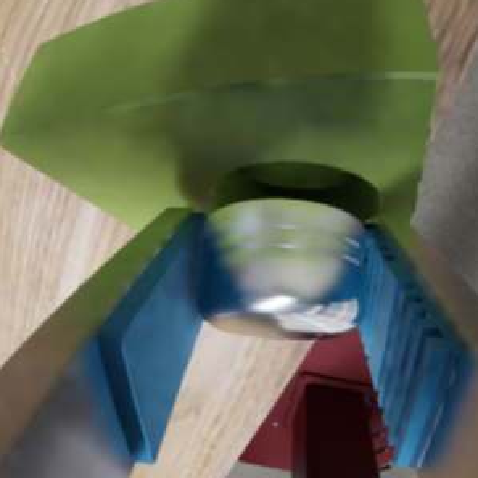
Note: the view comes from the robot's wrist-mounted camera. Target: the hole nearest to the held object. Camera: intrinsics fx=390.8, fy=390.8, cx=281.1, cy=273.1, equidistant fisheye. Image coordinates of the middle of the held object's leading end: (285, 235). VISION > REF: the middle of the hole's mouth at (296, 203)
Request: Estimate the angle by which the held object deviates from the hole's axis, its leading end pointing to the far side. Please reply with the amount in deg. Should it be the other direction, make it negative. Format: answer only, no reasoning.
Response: 3
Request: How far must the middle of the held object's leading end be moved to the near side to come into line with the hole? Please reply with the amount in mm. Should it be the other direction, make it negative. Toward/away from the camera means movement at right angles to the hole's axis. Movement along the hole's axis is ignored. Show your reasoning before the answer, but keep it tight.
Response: Leading end at (285, 235), hole at (296, 203)
Gap along the axis ≈ 8.9 mm
Pushed straight in, it lands at (287, 196)
Its miss has a component of 6.2 px to the near side
Scale that way ≈ 1.83 px/mm
Offset = 6.2 / 1.83 = 3.4 mm
So: -3.4
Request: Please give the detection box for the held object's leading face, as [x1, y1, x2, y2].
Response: [204, 198, 366, 260]
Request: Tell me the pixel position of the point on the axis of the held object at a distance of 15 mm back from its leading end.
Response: (281, 306)
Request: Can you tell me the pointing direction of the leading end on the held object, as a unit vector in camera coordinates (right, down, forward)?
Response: [0.05, -0.96, 0.27]
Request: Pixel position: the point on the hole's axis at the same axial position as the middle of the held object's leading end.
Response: (293, 240)
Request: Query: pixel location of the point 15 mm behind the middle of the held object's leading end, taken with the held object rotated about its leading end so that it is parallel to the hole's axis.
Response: (280, 306)
